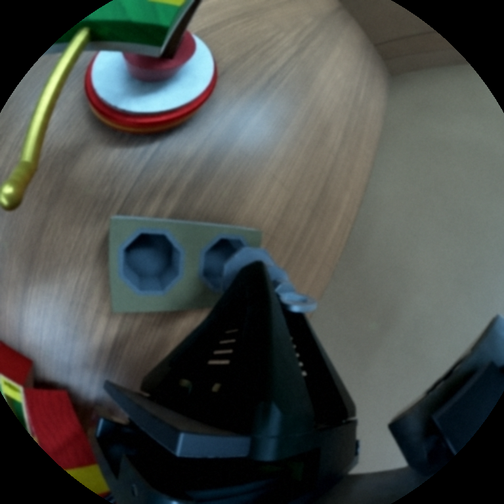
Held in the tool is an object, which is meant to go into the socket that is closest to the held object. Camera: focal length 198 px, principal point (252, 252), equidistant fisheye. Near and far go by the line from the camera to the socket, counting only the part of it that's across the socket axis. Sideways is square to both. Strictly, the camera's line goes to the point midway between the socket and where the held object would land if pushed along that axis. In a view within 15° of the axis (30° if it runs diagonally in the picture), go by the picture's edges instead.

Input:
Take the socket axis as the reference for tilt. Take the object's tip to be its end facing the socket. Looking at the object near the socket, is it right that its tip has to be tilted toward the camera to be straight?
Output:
Yes
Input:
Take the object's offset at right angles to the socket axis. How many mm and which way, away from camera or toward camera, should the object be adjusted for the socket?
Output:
2.3 mm toward the camera.
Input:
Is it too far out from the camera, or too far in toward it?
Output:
Too far out from the camera, 2.3 mm.
